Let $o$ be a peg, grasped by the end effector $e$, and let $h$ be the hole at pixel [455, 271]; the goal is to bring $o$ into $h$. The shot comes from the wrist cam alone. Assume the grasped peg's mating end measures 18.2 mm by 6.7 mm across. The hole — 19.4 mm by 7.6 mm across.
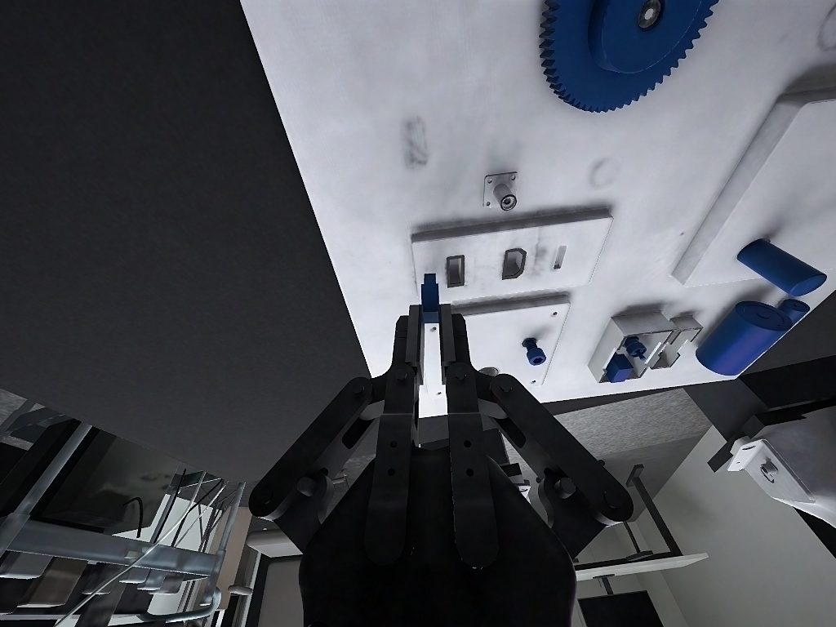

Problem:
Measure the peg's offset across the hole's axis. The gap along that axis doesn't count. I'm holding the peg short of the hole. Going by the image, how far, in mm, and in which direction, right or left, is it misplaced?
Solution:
16.6 mm, left

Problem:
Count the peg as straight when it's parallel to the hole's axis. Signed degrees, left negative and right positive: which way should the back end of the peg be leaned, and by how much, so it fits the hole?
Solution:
+7°

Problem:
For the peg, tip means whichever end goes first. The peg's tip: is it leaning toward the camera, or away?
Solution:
toward

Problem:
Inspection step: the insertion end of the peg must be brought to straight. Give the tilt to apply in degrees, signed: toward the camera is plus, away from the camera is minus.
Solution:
-3°
